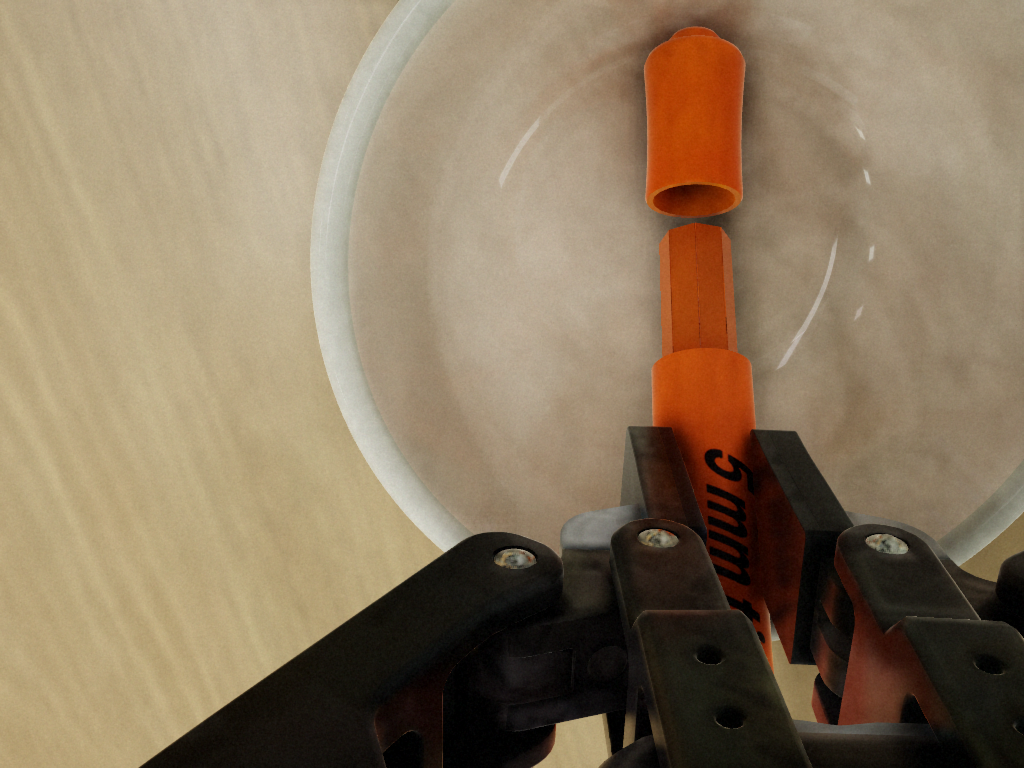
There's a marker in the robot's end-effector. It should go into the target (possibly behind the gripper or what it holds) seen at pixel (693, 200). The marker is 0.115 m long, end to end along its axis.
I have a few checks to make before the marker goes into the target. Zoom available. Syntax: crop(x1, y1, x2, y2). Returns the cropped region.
crop(490, 90, 860, 460)
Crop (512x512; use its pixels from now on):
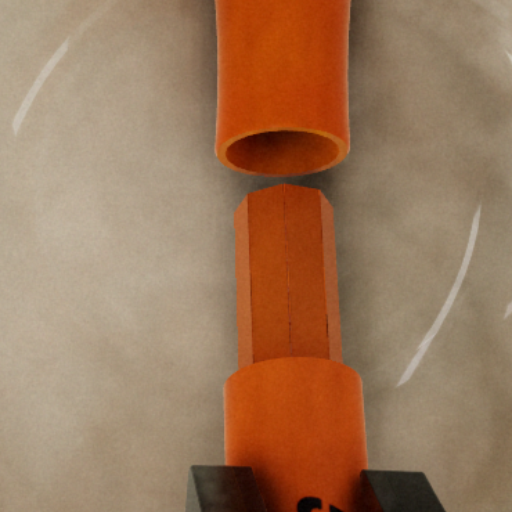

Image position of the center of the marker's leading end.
[283, 210]

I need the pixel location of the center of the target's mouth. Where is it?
[282, 153]

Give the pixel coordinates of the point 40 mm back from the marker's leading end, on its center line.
[295, 479]

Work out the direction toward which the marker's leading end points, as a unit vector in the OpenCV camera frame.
[0.04, -0.91, 0.41]

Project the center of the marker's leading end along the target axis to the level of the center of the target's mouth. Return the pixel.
[283, 180]

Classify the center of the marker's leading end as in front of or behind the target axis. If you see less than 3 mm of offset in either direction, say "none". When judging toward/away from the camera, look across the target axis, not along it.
Behind

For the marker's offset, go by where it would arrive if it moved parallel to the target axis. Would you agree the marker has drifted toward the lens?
No

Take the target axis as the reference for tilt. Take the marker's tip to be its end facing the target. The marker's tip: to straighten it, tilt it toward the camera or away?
Toward, by 12°.

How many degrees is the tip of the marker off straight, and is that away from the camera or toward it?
12°, away from the camera

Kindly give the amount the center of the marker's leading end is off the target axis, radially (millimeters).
10.0 mm
